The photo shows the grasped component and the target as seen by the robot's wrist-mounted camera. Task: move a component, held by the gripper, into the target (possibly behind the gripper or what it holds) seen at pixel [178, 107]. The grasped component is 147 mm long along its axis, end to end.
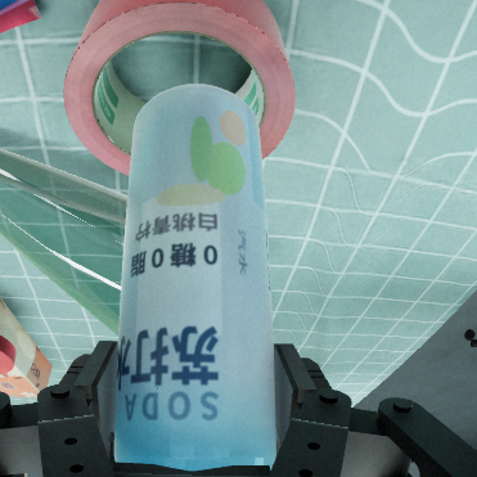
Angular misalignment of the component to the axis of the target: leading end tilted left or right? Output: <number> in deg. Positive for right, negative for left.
-1

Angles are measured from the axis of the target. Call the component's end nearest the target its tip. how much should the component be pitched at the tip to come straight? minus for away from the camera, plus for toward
-11°

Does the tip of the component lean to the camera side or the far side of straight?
It leans to the camera side, by 11°.
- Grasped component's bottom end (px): [196, 118]
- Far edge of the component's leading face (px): [194, 149]
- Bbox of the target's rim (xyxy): [94, 33, 264, 167]
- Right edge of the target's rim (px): [263, 112]
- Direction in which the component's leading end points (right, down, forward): [0.01, -0.96, 0.29]
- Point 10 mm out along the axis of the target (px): [177, 120]
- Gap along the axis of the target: 0.008 m
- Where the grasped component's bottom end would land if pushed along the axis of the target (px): [196, 107]
